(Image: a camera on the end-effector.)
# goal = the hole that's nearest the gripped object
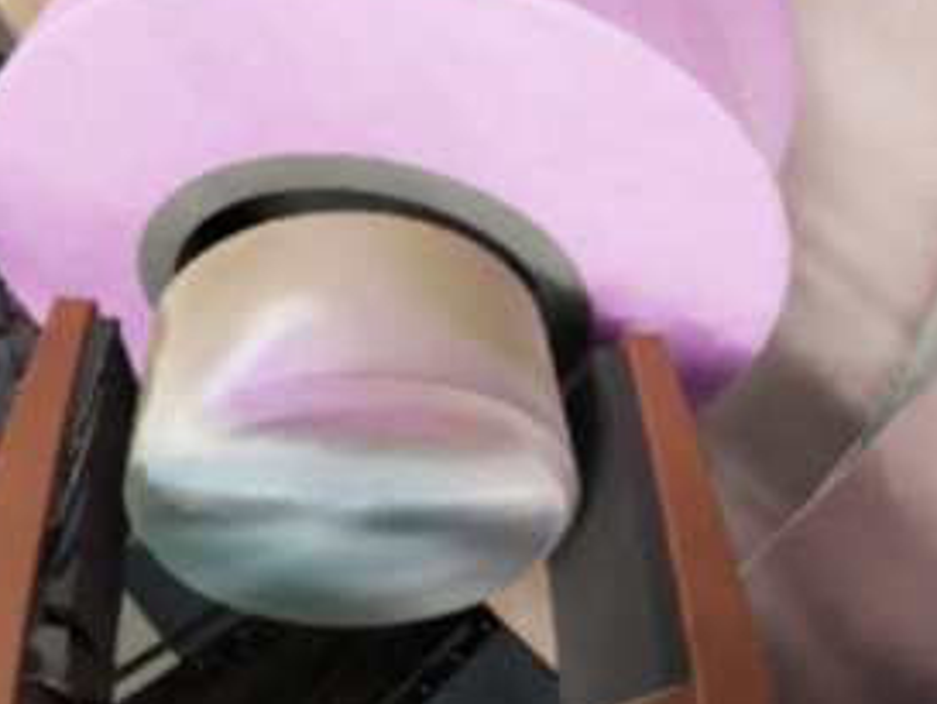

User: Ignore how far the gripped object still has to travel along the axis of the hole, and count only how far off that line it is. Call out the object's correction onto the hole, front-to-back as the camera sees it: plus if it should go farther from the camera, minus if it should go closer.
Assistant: +3.5 mm
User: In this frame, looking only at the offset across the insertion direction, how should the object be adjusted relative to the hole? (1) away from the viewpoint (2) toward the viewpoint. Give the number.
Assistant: 1
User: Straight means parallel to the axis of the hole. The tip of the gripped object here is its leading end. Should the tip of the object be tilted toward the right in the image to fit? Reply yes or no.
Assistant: yes
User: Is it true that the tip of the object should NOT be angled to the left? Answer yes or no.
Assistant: yes
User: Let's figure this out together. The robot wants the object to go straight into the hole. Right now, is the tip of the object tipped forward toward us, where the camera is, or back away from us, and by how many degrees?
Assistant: Back away from us, 12 degrees.
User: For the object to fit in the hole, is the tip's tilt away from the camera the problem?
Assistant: Yes
